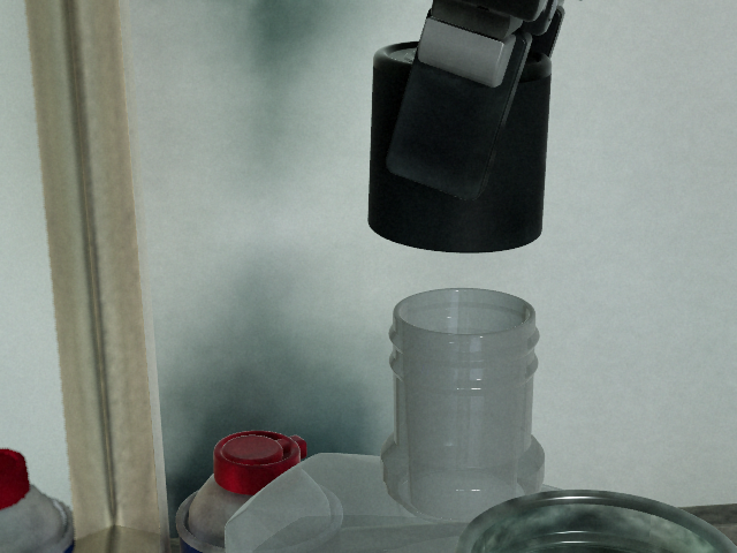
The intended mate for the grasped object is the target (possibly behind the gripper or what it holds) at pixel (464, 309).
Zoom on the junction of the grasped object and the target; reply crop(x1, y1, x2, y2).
crop(290, 100, 590, 400)
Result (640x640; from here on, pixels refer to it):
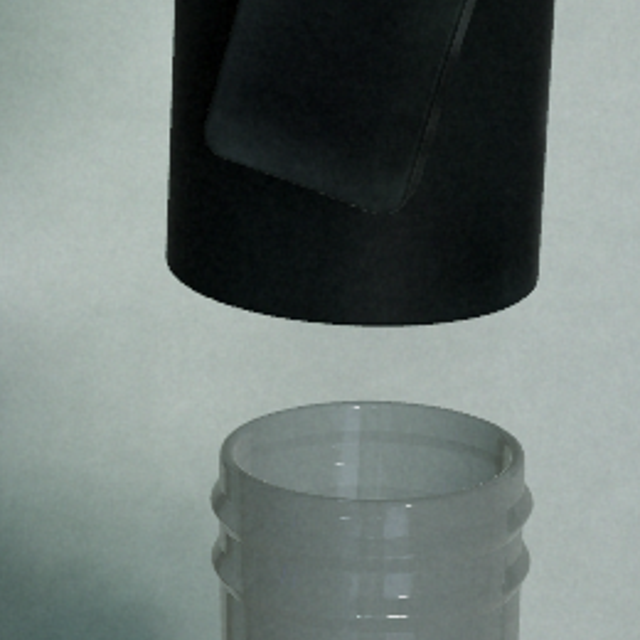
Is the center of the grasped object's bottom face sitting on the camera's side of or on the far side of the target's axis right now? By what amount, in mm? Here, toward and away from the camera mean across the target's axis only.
0 mm
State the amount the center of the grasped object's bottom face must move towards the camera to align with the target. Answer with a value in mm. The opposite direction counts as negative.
0
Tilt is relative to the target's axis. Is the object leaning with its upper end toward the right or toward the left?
Its upper end is leaning toward the right.
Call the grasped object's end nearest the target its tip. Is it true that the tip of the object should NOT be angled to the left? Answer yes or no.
yes
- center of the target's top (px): [371, 448]
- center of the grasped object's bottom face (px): [351, 269]
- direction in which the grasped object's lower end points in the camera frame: [-0.03, 0.94, 0.33]
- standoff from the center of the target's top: 21 mm
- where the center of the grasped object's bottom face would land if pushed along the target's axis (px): [349, 448]
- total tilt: 3 deg
